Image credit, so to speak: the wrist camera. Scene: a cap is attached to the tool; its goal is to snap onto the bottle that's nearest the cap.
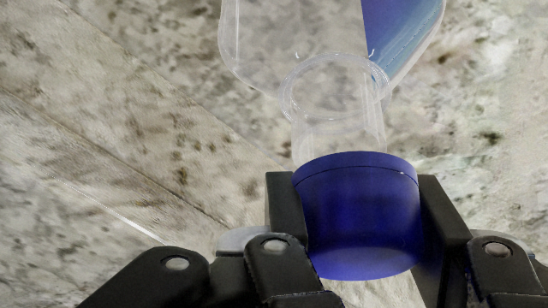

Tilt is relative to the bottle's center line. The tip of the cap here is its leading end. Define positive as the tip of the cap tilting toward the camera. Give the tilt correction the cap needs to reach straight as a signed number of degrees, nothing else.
-12

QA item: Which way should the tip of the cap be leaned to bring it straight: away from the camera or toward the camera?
The tip should be leaned 12° away from the camera.

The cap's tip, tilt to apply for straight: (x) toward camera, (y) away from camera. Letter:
y

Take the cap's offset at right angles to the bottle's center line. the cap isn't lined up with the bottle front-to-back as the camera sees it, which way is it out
forward, toward the camera

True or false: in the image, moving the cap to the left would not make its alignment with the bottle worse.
True

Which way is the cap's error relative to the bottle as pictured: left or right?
Right
